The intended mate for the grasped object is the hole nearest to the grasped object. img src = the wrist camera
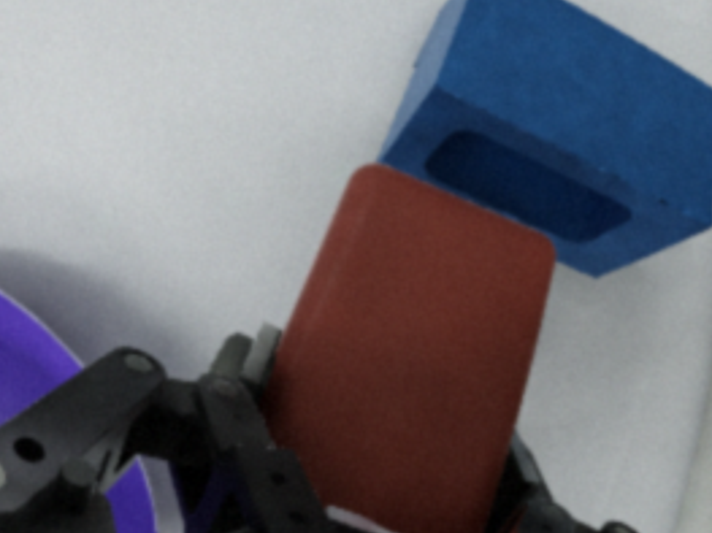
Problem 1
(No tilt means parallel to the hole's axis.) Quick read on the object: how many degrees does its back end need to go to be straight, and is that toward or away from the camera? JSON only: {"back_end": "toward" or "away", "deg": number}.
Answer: {"back_end": "away", "deg": 2.2}
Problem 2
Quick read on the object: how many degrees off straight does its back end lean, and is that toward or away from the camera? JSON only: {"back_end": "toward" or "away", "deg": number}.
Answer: {"back_end": "toward", "deg": 2.2}
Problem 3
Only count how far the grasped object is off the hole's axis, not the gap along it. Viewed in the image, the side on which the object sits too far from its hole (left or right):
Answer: Left
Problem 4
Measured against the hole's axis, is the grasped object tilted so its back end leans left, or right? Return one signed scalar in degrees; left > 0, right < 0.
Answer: -1.1
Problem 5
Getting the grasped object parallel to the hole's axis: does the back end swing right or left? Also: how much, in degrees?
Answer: Left, 1.1°
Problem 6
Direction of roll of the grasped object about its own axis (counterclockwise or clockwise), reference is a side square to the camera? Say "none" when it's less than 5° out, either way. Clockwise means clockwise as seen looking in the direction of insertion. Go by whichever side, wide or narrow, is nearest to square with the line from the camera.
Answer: Clockwise
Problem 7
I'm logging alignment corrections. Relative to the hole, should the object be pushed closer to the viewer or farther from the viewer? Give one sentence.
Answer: It should be pushed farther from the viewer.
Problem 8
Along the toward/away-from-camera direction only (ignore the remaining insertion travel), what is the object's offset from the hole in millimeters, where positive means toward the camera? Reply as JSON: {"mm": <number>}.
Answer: {"mm": 10.1}
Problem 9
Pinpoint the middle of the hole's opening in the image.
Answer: (527, 192)
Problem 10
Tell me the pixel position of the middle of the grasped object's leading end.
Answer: (449, 213)
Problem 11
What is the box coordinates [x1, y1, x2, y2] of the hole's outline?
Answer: [416, 122, 642, 246]
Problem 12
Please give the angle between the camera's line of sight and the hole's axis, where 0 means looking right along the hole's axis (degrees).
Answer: 61.0°
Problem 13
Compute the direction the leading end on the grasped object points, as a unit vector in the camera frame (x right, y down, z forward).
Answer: [0.32, -0.78, 0.54]
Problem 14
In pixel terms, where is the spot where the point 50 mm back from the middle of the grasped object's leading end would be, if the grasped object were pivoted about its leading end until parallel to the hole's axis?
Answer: (394, 369)
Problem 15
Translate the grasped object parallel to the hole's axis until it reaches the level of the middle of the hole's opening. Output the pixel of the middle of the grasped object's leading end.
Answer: (467, 159)
